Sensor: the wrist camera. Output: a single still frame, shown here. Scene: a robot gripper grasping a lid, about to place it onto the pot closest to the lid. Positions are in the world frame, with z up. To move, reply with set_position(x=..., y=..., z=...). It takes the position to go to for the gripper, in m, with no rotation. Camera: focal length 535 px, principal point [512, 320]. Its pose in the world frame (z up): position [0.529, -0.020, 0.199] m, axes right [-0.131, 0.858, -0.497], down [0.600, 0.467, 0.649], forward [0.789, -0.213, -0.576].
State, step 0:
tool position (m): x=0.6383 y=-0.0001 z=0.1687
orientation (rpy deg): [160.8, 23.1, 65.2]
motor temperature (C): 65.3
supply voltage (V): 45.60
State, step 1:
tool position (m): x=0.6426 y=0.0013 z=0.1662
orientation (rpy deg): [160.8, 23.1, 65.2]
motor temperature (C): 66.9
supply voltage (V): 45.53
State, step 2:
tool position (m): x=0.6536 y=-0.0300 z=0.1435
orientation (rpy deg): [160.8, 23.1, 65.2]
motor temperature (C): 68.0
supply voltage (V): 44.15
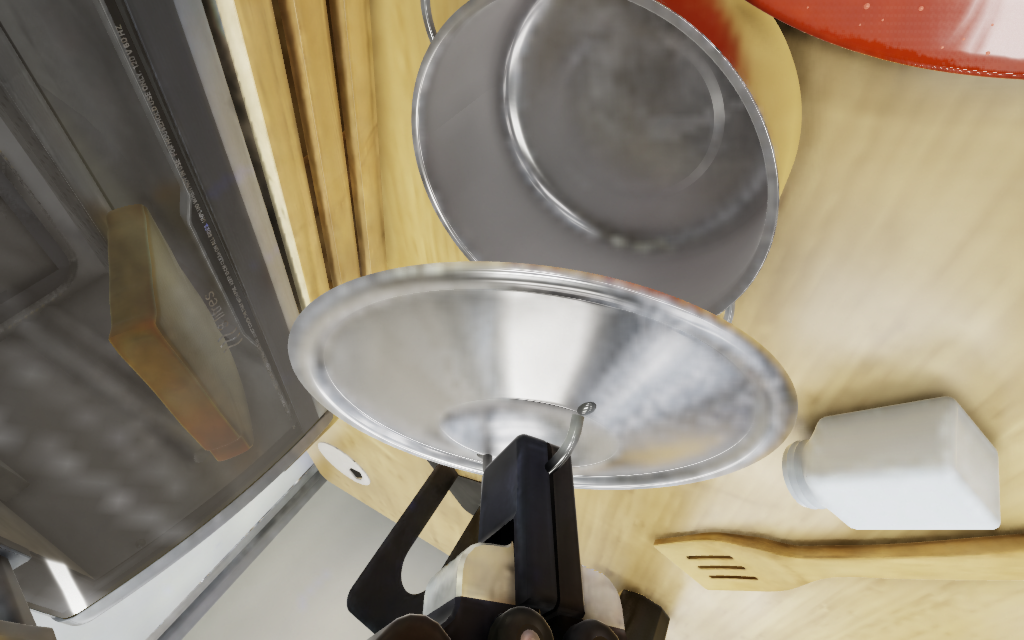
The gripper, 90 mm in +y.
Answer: set_position(x=0.6536, y=0.0600, z=0.1435)
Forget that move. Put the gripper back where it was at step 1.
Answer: set_position(x=0.6426, y=0.0013, z=0.1662)
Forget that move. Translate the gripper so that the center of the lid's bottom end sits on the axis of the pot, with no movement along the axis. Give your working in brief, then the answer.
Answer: Now at x=0.6536 y=-0.0300 z=0.1435
Move by x=-0.0152 y=-0.0239 z=0.0000
x: 0.6536 - 0.0152 = 0.6384
y: -0.0300 - 0.0239 = -0.0539
z: 0.1435 + 0.0000 = 0.1435
Final answer: set_position(x=0.6384, y=-0.0539, z=0.1435)
